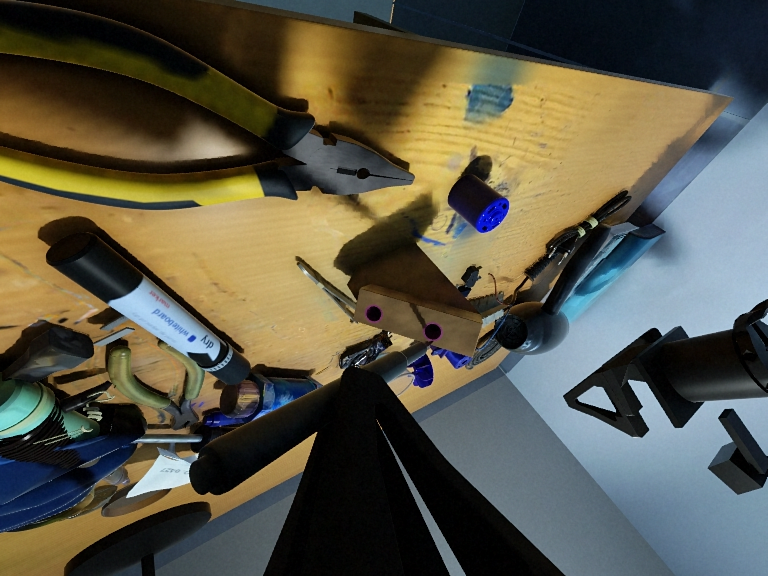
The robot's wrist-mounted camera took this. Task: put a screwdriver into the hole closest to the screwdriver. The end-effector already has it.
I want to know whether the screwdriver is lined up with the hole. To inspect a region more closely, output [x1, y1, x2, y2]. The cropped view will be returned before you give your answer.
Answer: [370, 310, 470, 410]
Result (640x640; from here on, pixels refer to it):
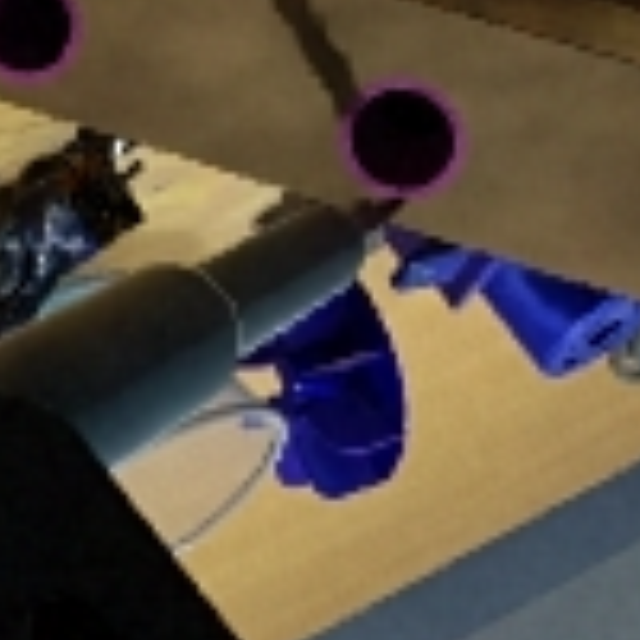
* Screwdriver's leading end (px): (397, 205)
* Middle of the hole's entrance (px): (402, 139)
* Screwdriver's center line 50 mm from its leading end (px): (158, 344)
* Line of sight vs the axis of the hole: 16°
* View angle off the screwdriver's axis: 22°
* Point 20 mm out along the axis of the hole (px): (378, 204)
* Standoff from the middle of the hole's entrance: 2.1 mm
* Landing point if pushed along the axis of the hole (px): (399, 198)
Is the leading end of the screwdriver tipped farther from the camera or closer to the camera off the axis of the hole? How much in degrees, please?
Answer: Farther, 1°
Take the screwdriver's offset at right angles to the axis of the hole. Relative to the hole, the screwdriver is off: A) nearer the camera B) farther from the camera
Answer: B
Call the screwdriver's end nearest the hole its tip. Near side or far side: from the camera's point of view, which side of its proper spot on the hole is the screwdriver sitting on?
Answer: Far side
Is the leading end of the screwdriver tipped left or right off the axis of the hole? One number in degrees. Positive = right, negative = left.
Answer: 14
